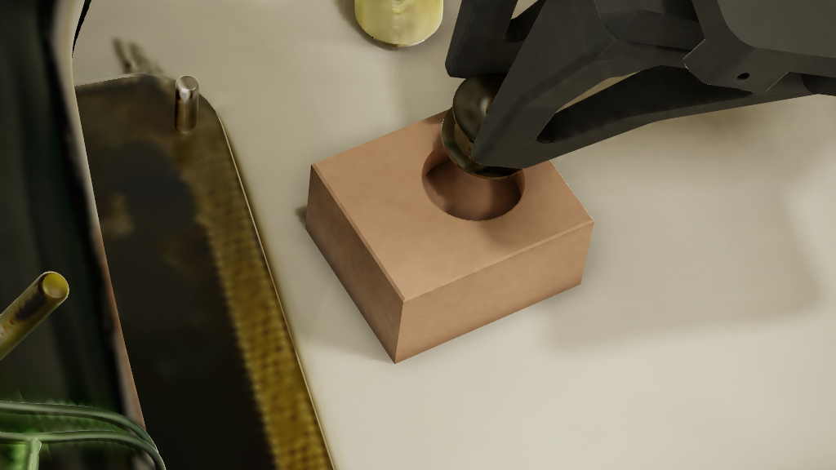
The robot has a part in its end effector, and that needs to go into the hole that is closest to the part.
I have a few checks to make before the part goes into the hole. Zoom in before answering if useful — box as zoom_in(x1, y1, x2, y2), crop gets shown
zoom_in(370, 100, 570, 300)
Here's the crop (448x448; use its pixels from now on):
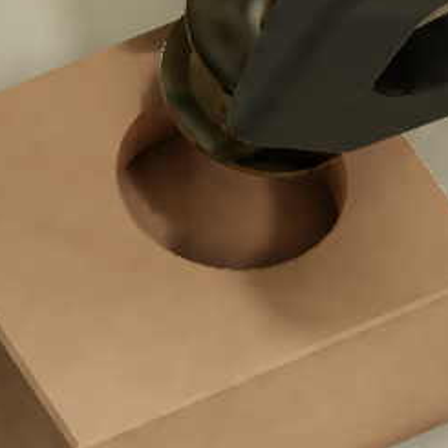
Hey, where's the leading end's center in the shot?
(262, 85)
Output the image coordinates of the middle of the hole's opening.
(231, 175)
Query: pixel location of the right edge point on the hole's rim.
(347, 194)
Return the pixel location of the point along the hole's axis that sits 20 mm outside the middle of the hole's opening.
(252, 48)
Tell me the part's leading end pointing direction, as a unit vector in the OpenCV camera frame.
[-0.22, 0.49, 0.84]
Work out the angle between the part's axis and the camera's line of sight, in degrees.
34.4
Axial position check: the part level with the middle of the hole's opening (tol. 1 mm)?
No
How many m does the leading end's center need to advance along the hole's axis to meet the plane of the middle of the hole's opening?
0.0092 m
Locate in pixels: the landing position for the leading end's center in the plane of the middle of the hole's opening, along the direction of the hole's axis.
(252, 143)
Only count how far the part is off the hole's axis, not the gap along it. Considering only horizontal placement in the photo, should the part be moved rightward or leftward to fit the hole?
It should be moved leftward.
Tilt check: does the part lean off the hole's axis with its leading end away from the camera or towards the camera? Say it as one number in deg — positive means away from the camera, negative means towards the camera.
4.7
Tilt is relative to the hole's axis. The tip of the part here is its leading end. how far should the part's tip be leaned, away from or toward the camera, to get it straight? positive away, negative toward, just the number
-4.7°
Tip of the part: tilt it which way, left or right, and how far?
8.8° to the right
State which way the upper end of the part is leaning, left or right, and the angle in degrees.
Right, 8.8 degrees
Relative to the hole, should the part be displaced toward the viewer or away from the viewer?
Toward the viewer
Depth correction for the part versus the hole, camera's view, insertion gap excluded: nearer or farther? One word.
nearer
